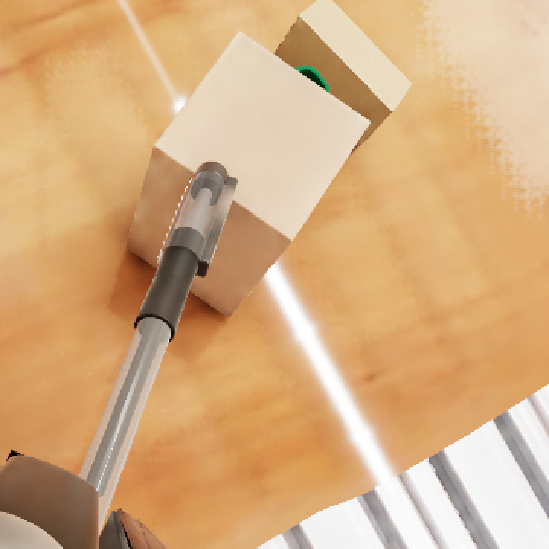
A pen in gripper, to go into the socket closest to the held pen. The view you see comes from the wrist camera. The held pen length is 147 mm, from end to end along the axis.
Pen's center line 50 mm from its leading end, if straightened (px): x=141, y=254
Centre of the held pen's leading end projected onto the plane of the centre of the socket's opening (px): x=318, y=71
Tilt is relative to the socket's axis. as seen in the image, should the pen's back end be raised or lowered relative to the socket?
it should be raised.
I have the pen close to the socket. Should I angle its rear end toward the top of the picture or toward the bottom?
Top
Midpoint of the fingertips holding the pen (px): x=73, y=528
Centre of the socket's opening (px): x=305, y=90
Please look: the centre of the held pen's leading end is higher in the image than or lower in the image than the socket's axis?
Higher
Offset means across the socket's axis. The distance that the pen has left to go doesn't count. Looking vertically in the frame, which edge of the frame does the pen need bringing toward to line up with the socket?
The bottom edge
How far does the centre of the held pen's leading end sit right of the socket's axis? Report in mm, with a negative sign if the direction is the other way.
3.2
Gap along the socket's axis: 104.6 mm
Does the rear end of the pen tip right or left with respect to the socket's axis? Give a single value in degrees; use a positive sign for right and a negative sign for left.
12
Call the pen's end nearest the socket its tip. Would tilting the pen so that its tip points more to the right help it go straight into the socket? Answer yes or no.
yes
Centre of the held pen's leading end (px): x=215, y=177
